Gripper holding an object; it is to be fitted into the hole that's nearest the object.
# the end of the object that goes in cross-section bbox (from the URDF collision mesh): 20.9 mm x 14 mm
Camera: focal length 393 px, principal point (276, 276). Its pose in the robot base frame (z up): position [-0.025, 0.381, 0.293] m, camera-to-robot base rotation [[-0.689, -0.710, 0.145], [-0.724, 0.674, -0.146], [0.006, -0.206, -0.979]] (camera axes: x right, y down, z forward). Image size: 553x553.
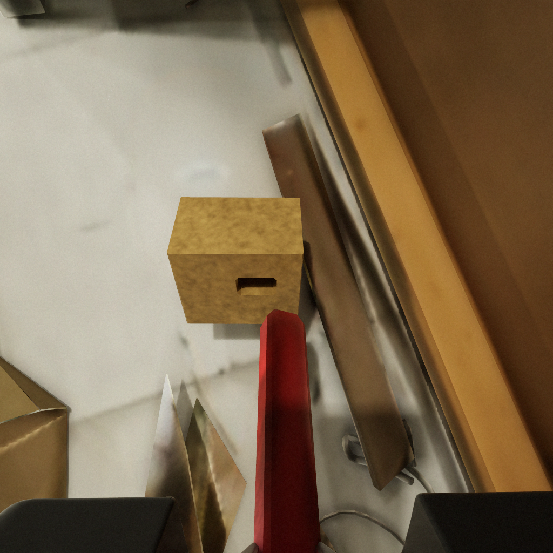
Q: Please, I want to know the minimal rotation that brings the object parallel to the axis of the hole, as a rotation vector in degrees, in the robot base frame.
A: [-3, -4, 0]

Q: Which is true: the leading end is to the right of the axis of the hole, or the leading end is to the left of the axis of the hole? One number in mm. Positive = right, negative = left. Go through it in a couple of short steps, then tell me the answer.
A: Leading end at (282, 317), hole at (256, 286)
Gap along the axis ≈ 16.1 mm
Pushed straight in, it lands at (282, 293)
Its miss has a component of 25.7 px right
Scale that way ≈ 1.84 px/mm
Offset = 25.7 / 1.84 = 14.0 mm
So: +14.0

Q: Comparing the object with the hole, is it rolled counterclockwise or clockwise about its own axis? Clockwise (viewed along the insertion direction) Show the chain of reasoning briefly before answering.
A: Across its leading end, its midline runs from (269, 314) to (295, 320)
Matched to the hole, that would run from (268, 317) to (296, 317)
So it's rolled about 20° clockwise
So: clockwise

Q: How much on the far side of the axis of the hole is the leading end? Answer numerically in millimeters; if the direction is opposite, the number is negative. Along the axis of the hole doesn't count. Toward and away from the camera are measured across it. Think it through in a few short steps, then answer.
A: Leading end at (282, 317), hole at (256, 286)
Gap along the axis ≈ 16.1 mm
Pushed straight in, it lands at (282, 293)
Its miss has a component of 6.5 px to the far side
Scale that way ≈ 1.16 px/mm
Offset = 6.5 / 1.16 = 5.6 mm
So: +5.6

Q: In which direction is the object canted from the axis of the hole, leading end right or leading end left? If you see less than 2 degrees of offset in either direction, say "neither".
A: neither

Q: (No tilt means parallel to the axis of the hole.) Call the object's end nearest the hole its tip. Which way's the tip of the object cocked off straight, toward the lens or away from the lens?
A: Away

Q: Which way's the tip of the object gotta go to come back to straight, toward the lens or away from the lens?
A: Toward

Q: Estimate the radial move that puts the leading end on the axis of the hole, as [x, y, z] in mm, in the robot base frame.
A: [11.6, 8.2, 5.1]

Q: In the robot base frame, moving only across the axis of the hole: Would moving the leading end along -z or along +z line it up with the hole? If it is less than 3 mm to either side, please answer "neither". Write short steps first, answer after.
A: Move right ≈ -14.0 mm, along [-0.69, -0.72, -0.01]
Move to the far side ≈ -5.6 mm, along [-0.34, 0.35, -0.87]
z: -14.0 × -0.01 + -5.6 × -0.87 = 5.0 mm
So: +z
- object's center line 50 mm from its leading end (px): (283, 406)
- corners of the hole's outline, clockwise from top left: (235, 277), (276, 277), (276, 295), (237, 295)
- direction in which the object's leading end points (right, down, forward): [0.00, -0.69, 0.72]
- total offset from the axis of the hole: 15.1 mm
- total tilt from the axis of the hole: 5 degrees
